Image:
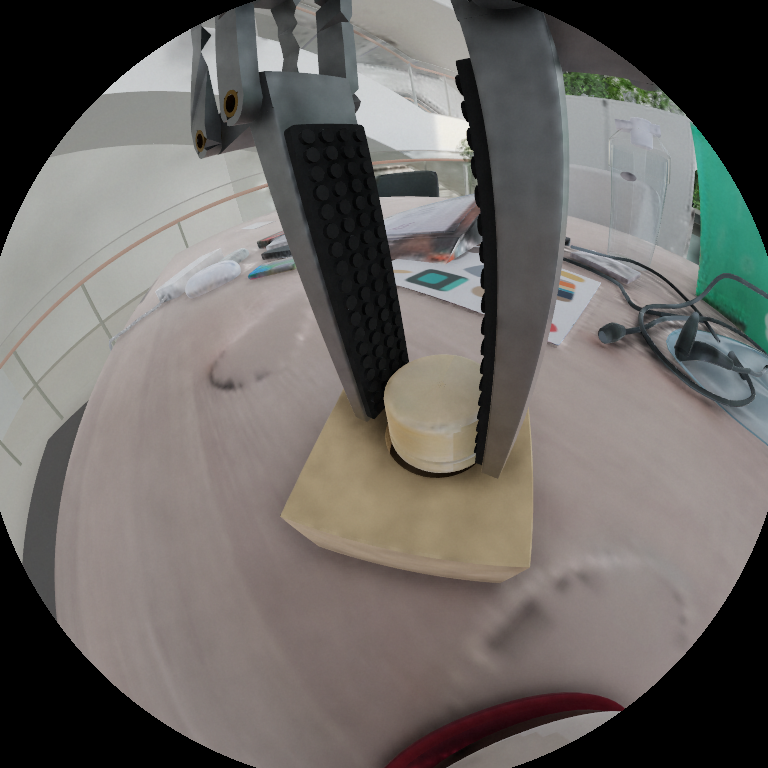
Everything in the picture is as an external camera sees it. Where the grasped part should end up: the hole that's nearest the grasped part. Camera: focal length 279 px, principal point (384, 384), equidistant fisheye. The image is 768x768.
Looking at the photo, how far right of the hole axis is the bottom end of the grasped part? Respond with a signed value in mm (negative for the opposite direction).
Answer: 2
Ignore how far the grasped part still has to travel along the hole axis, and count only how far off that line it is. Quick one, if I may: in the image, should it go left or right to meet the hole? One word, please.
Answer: left
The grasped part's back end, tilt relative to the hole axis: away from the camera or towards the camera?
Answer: away
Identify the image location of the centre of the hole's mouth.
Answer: (437, 431)
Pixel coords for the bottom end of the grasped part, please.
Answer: (442, 429)
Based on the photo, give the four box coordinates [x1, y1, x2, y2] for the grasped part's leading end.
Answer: [391, 394, 494, 474]
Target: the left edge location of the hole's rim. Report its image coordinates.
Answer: (385, 430)
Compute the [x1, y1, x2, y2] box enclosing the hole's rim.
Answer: [385, 393, 489, 477]
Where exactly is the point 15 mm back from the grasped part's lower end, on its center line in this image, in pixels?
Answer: (440, 390)
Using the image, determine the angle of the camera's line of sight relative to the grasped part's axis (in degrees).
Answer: 41°
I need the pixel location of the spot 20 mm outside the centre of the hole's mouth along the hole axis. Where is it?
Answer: (436, 381)
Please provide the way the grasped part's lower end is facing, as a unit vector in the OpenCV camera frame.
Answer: [0.18, 0.76, 0.62]
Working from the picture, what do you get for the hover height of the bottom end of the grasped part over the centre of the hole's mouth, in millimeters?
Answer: 1 mm
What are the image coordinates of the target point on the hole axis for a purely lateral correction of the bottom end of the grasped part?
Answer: (437, 428)
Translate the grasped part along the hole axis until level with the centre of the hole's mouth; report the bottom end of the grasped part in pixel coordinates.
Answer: (442, 432)
